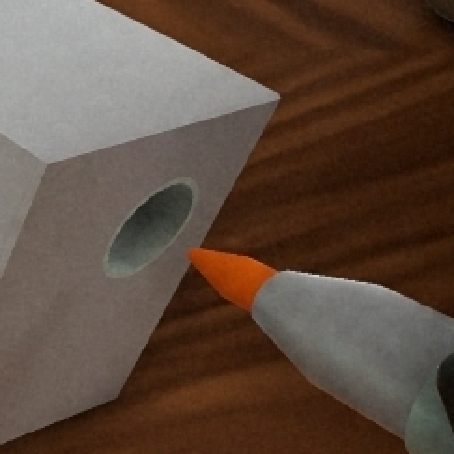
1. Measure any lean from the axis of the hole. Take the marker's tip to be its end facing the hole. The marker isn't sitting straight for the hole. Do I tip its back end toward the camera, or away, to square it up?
Away
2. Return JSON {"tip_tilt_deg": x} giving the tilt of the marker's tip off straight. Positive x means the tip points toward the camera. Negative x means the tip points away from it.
{"tip_tilt_deg": -9}
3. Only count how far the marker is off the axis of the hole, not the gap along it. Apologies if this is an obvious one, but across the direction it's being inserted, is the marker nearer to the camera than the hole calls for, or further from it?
nearer
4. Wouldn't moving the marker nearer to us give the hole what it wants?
No
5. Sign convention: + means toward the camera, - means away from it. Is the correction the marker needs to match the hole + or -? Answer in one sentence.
The correction is -.
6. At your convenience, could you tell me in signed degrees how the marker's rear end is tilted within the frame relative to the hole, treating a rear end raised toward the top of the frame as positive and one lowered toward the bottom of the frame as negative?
+5°
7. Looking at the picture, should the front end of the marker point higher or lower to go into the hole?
higher
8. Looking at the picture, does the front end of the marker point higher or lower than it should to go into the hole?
lower
